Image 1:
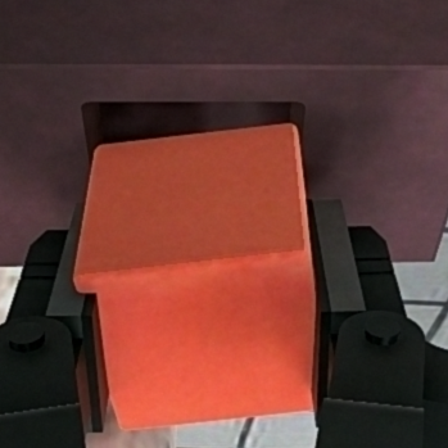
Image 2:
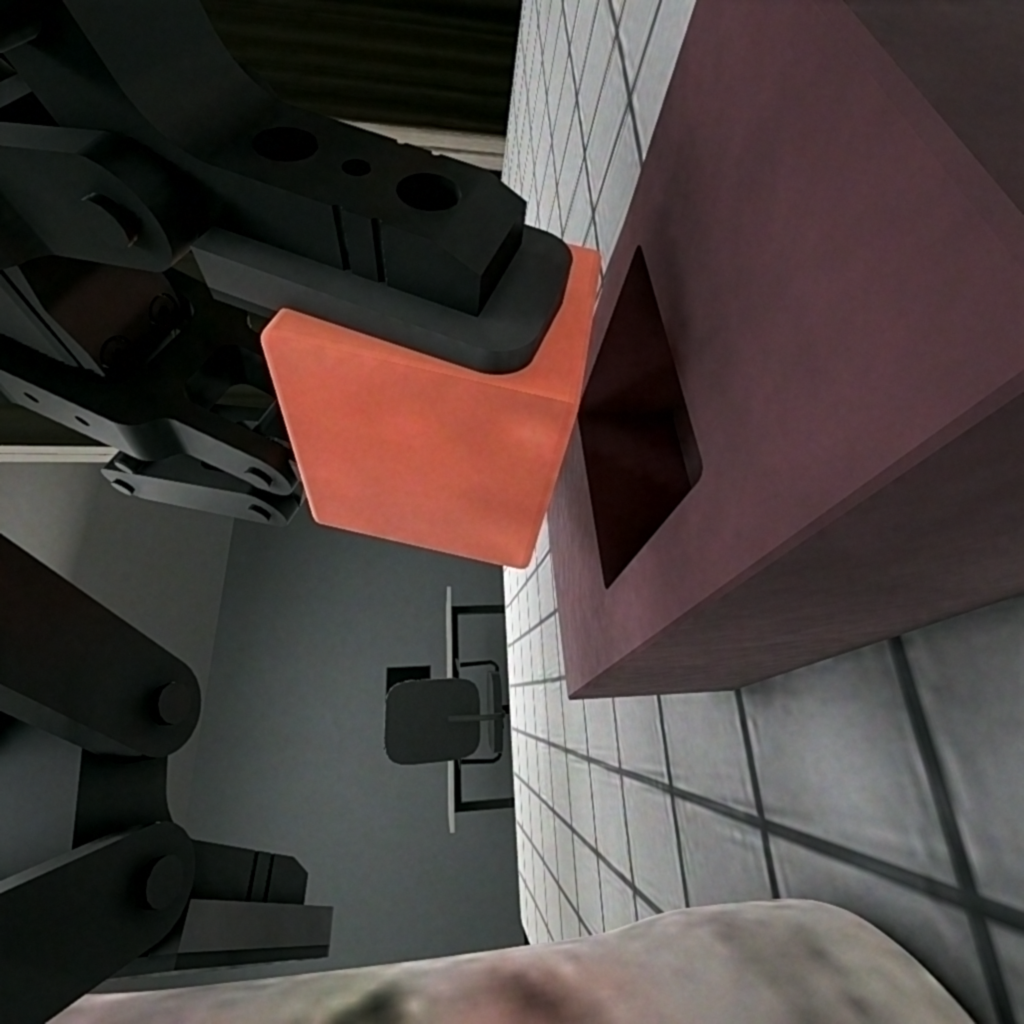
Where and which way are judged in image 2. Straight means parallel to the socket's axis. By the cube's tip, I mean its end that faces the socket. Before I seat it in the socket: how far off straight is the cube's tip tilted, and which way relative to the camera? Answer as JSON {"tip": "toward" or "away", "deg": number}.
{"tip": "toward", "deg": 10.4}

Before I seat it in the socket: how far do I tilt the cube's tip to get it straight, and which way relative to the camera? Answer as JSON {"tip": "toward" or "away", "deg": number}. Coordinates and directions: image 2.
{"tip": "away", "deg": 10.4}

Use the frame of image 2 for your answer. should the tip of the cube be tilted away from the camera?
yes

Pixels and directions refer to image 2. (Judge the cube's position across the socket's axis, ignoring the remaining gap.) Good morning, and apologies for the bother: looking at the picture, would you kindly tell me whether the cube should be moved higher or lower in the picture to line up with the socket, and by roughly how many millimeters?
Lower, by 2.1 mm

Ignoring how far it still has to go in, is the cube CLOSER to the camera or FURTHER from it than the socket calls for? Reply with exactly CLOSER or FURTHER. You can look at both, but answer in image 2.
CLOSER

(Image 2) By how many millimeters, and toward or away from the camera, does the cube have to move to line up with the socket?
1.7 mm away from the camera.

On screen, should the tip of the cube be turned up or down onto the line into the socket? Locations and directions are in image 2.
up
